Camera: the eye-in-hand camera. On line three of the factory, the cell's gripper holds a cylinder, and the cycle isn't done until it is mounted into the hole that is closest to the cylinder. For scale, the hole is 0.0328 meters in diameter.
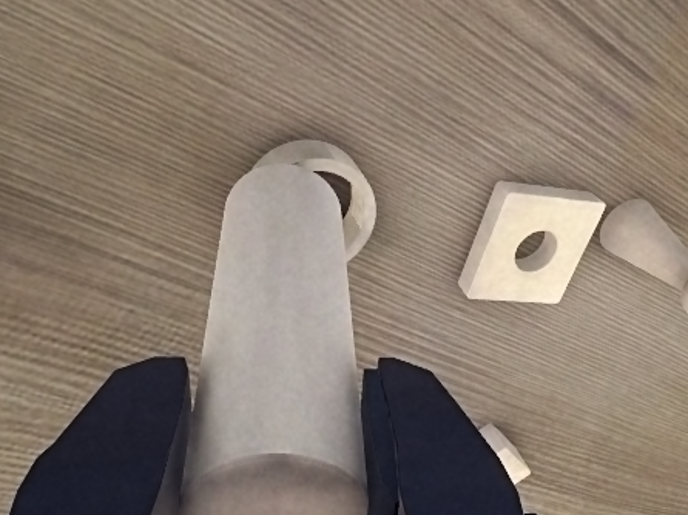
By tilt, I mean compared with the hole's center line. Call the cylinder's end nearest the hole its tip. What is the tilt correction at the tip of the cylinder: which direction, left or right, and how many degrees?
Left, 13°
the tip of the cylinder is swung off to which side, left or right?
right
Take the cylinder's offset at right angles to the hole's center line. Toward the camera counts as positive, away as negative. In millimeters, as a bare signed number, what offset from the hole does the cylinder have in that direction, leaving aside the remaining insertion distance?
24.6
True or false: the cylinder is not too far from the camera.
True
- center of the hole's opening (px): [314, 220]
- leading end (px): [283, 214]
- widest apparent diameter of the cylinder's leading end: 116 px
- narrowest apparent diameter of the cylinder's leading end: 100 px
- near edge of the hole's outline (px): [294, 176]
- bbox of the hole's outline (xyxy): [262, 171, 364, 264]
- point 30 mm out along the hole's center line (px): [339, 269]
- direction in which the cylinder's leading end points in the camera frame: [-0.08, -0.64, 0.76]
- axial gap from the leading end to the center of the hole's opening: 32.3 mm
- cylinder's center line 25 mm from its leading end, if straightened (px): [305, 264]
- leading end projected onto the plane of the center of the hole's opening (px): [262, 163]
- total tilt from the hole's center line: 13°
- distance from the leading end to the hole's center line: 25.6 mm
